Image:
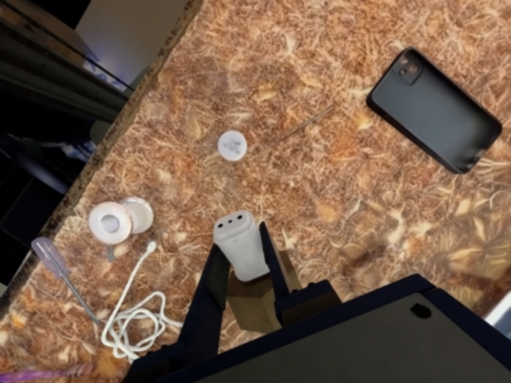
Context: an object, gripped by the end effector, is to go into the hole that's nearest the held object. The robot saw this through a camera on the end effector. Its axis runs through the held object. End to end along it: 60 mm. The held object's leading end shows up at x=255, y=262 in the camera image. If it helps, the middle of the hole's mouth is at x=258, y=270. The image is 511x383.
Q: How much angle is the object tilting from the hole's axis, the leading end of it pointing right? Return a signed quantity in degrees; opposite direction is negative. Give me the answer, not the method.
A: 6.1
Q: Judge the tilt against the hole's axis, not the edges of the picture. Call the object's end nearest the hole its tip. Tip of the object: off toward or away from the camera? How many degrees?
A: Away, 23.9°
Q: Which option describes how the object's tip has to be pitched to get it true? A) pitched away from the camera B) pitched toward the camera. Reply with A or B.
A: B
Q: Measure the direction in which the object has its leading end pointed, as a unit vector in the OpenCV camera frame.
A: [0.36, 0.79, 0.50]
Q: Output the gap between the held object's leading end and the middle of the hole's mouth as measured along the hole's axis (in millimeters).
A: 9.8 mm
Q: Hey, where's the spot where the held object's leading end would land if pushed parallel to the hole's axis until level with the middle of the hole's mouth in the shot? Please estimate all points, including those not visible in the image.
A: x=258, y=270
